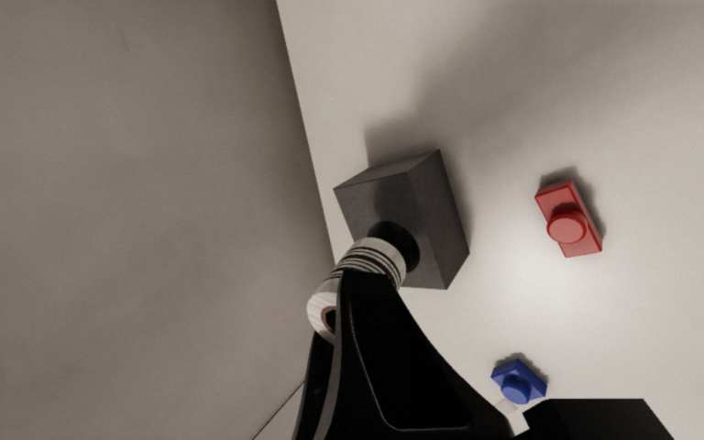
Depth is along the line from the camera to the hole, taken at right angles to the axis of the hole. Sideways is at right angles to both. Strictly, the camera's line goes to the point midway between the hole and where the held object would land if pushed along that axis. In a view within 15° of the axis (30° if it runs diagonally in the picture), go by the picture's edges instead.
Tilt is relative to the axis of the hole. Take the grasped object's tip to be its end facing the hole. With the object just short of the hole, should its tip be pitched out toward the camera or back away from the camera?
Out toward the camera
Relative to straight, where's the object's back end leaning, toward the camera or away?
It's leaning toward the camera.
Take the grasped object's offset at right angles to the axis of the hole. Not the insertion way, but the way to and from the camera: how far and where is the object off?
9.8 mm too close to the camera
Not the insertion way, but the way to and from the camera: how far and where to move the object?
9.8 mm farther from the camera
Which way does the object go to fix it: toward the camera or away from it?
Away from the camera, 9.8 mm.
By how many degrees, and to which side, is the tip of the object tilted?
9° to the left
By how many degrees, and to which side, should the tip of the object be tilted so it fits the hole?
9° to the right
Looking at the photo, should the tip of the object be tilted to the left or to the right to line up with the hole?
To the right.
